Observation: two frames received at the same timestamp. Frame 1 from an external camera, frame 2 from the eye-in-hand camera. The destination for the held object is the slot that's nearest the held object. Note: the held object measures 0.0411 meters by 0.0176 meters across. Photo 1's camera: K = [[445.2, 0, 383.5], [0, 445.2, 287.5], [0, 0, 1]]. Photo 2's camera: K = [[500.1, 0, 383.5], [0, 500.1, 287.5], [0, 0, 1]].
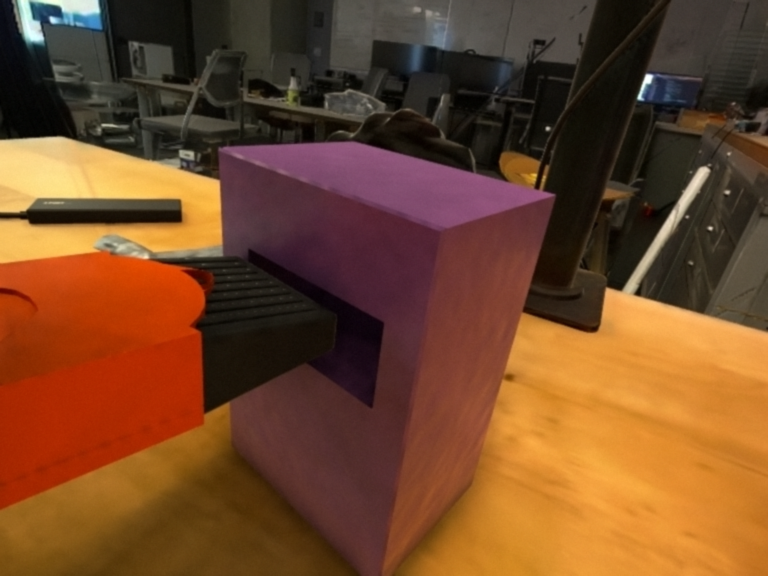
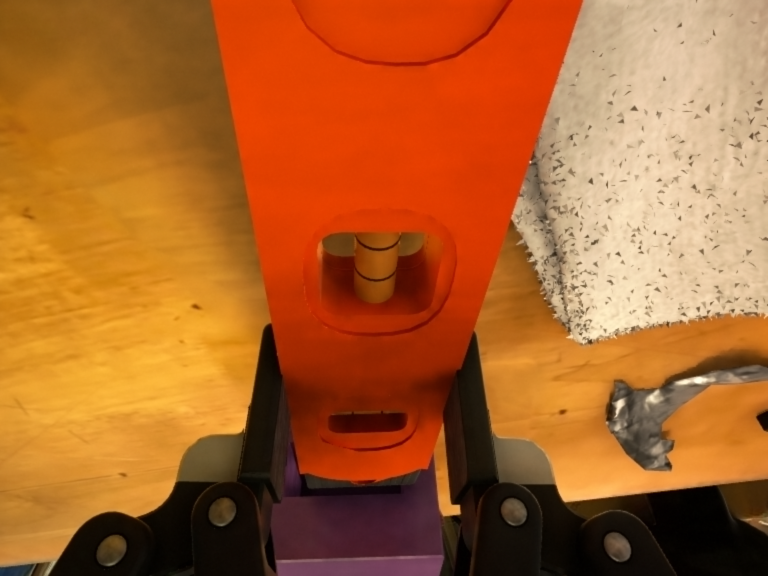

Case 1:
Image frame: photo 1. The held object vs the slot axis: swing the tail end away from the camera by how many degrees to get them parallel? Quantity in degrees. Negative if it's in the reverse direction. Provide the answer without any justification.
-1
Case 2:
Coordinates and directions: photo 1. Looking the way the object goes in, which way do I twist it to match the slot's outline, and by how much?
Clockwise, 2°
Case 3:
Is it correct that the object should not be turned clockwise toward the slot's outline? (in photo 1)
No
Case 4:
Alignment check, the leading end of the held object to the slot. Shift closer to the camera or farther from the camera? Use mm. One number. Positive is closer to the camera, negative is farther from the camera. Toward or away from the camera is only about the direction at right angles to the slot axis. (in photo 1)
2.5
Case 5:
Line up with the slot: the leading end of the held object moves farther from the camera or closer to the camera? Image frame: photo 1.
closer
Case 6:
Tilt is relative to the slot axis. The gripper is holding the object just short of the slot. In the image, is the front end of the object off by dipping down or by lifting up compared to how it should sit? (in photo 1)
down
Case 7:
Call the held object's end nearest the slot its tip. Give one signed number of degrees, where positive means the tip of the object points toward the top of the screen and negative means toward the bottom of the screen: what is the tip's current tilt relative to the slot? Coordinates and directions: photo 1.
-5
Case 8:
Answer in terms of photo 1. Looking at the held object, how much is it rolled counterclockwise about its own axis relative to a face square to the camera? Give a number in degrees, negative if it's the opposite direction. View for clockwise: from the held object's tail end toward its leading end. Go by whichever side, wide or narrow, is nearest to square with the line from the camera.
-29
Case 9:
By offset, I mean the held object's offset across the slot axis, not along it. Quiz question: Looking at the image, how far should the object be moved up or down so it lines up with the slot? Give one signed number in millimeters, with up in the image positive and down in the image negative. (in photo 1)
-7.3 mm
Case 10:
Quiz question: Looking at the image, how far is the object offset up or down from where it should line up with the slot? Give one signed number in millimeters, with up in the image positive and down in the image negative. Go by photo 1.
+7.3 mm
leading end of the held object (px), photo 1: [282, 297]
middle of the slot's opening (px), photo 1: [305, 322]
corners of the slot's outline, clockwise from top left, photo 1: [247, 247], [384, 322], [372, 409], [248, 322]
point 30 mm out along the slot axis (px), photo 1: [176, 375]
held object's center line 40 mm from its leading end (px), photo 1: [80, 346]
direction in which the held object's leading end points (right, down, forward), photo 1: [0.69, -0.19, 0.70]
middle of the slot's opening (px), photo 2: [344, 467]
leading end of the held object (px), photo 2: [361, 476]
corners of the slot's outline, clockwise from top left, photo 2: [289, 442], [402, 439], [405, 493], [283, 497]
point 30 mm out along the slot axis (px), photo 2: [339, 429]
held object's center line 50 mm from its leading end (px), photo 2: [365, 415]
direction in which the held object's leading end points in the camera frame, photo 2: [-0.06, 0.65, 0.76]
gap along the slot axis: 1.5 mm
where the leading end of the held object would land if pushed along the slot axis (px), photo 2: [361, 477]
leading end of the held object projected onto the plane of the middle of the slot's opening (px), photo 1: [288, 295]
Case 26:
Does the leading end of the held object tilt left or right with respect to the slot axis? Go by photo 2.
left
